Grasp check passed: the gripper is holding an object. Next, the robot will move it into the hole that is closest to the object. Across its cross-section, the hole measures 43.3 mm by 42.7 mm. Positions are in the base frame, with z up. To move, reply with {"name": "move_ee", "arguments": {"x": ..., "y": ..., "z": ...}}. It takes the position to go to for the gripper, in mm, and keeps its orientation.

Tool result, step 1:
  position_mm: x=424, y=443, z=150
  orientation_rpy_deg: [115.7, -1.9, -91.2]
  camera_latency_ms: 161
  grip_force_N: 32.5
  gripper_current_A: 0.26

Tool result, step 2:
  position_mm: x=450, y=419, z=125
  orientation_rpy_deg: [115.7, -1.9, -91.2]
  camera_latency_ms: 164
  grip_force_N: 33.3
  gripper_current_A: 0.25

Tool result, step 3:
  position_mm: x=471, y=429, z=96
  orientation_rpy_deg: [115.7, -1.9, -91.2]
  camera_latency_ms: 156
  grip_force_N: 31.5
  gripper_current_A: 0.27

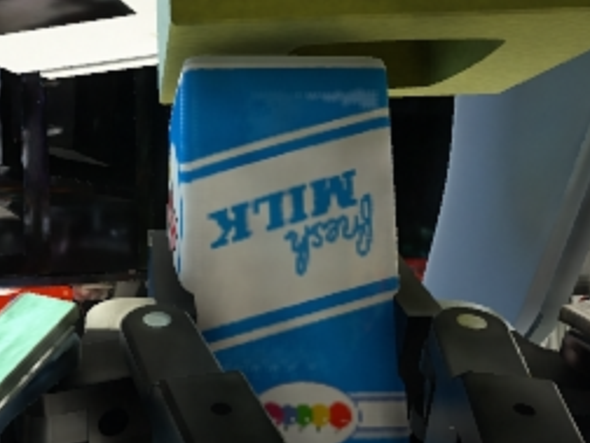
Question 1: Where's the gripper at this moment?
x=471, y=429, z=96

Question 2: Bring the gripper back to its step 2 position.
{"name": "move_ee", "arguments": {"x": 450, "y": 419, "z": 125}}

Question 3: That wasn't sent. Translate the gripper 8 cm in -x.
{"name": "move_ee", "arguments": {"x": 391, "y": 429, "z": 96}}
